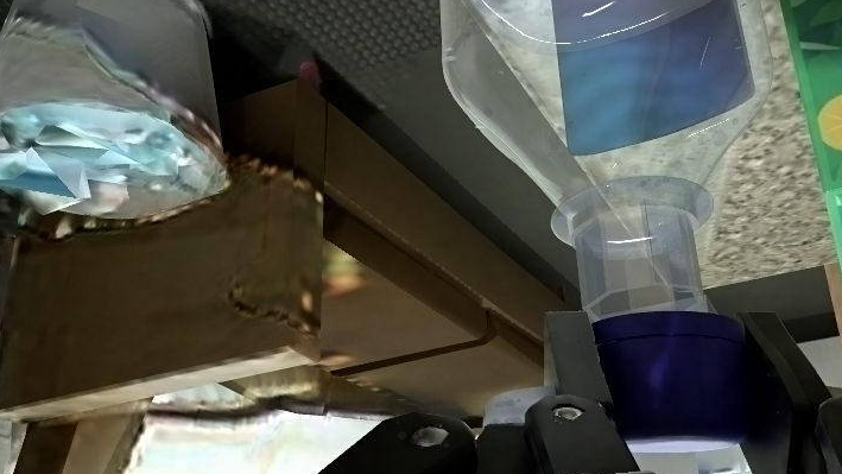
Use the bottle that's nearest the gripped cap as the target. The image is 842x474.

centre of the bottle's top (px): [643, 305]
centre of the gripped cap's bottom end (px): [662, 330]
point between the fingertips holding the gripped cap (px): [655, 366]
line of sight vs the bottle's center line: 70.4°
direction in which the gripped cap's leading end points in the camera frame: [0.00, -0.95, 0.31]
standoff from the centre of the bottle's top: 8 mm
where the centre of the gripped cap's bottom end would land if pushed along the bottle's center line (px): [656, 290]

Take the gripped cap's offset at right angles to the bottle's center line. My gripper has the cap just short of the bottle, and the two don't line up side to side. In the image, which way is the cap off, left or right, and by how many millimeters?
Right, 3 mm

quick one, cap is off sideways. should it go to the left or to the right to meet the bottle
to the left

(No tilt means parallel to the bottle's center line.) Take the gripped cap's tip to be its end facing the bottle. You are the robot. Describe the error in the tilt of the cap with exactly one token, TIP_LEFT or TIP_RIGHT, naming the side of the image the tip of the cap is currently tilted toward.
TIP_RIGHT

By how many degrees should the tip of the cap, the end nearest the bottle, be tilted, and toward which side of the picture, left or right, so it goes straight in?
5.4° to the left

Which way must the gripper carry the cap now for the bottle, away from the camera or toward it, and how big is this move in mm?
Away from the camera, 7 mm.

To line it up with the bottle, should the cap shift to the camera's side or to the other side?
the other side

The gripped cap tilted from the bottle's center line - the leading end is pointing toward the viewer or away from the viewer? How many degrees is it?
toward, 4.5°

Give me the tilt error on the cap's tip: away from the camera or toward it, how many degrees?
Toward the camera, 4.5°
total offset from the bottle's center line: 8 mm
